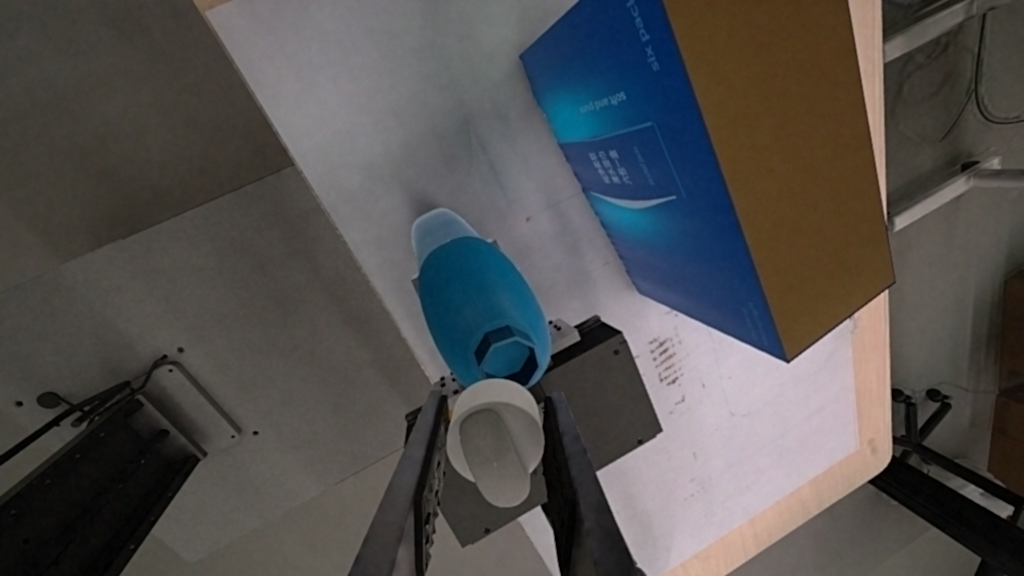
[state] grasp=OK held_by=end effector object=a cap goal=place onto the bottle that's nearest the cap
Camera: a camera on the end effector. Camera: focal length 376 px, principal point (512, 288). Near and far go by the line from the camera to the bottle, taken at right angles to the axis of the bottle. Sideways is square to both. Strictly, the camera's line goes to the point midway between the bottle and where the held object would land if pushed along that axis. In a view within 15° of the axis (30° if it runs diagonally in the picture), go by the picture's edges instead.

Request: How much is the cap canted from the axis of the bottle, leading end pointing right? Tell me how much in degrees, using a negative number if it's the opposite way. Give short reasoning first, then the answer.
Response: Leading end at (495, 417)
20 mm back along its center line: (495, 454)
If it were straight, that would be at (510, 454)
The difference has a component of 13.3 px left
At about 3.2 px/mm, that's 13.3 / 3.2 = 4.2 mm
Its back end leans asin(4.2 / 20) = 12° that way, so its leading end points right
=> 12
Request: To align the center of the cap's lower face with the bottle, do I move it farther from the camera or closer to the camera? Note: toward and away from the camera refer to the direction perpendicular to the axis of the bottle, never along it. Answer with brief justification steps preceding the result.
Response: Leading end at (495, 417), bottle at (511, 366)
Gap along the axis ≈ 15.8 mm
Pushed straight on, it lands at (486, 393)
Its miss has a component of 13.4 px farther from the camera
Scale that way ≈ 2.1 px/mm
Offset = 13.4 / 2.1 = 6.4 mm
=> Closer
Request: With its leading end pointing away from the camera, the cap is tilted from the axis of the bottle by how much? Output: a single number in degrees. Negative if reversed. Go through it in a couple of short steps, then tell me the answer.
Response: Leading end at (495, 417)
20 mm back along its center line: (495, 454)
If it were straight, that would be at (510, 454)
The difference has a component of 5.2 px closer to the camera
At about 2.47 px/mm, that's 5.2 / 2.47 = 2.1 mm
Its back end leans asin(2.1 / 20) = 6° that way, so its leading end points farther from the camera
=> 6
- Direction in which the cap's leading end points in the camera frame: [-0.04, -0.27, 0.96]
